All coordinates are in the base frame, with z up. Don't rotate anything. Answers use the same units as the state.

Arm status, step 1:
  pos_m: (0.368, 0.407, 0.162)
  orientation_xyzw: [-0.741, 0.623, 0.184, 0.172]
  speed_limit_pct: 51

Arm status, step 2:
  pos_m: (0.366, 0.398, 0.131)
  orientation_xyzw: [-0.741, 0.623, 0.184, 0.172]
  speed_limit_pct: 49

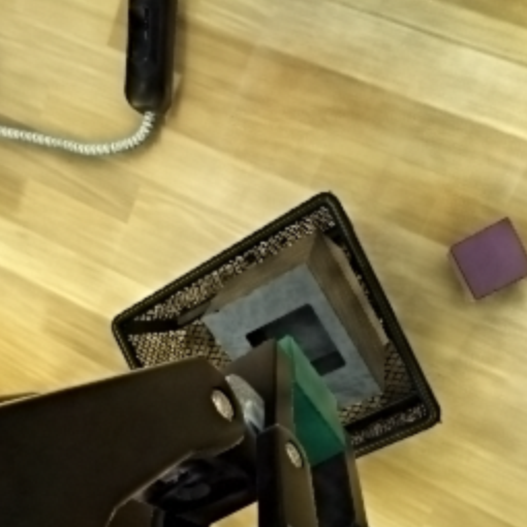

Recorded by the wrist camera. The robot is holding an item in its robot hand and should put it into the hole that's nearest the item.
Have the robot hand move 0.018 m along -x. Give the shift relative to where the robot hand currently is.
(-0.018, 0.000, 0.000)
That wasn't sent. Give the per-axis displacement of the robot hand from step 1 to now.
(-0.002, -0.009, -0.031)
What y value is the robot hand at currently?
0.398
